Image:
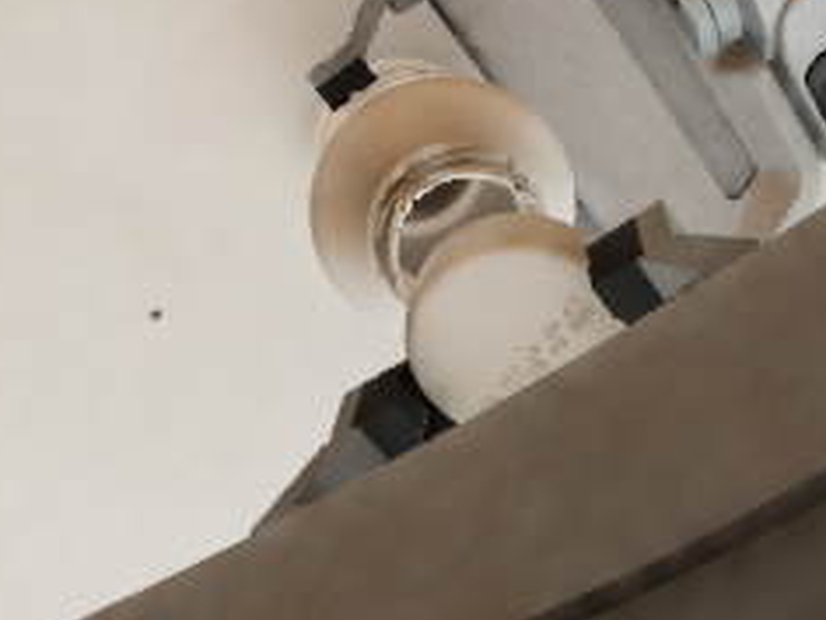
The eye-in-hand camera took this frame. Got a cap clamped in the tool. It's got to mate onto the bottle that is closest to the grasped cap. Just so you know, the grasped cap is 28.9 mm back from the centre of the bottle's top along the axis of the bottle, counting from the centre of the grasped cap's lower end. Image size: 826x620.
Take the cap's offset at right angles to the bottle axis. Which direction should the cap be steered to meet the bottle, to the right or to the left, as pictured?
It should be steered to the left.
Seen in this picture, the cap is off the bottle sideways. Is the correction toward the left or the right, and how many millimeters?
Toward the left, 4 mm
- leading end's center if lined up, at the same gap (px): [495, 287]
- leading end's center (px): [520, 313]
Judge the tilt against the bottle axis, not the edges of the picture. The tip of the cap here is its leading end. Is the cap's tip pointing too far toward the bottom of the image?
No
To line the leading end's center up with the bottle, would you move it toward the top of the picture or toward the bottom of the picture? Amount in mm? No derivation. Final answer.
5 mm up
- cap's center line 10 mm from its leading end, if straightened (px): [533, 331]
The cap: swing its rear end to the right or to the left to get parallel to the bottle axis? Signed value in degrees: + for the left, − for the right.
-15
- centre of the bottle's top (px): [469, 249]
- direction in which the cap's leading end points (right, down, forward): [0.07, -0.29, 0.95]
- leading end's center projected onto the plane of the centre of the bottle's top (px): [491, 271]
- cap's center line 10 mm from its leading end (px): [517, 339]
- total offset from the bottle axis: 7 mm
